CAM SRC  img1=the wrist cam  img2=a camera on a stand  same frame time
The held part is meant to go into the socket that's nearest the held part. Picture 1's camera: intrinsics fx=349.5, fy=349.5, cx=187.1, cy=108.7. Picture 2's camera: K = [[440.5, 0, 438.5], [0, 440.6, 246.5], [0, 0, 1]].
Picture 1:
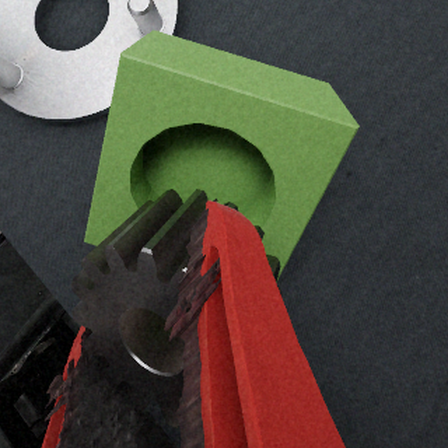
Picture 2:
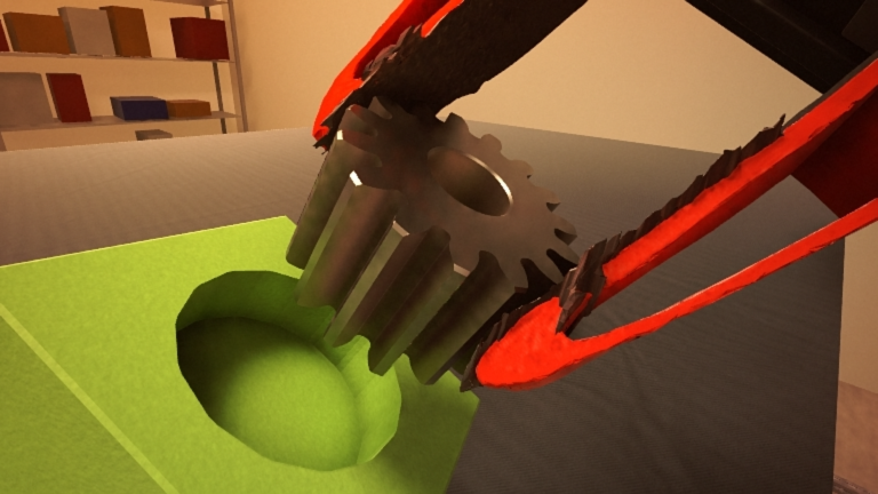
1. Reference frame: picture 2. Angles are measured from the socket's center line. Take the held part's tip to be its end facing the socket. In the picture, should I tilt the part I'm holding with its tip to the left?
Yes

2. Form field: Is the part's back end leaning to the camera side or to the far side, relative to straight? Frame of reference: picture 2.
The back end leans 17° to the camera side.

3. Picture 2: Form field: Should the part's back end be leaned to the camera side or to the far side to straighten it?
The back end should be leaned 17° to the far side.

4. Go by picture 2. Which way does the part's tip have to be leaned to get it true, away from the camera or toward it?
Toward

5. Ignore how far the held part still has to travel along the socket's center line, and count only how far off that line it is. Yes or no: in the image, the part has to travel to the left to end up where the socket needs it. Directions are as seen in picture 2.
Yes

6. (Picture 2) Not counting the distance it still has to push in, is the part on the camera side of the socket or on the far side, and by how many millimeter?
On the far side, 3.6 mm.
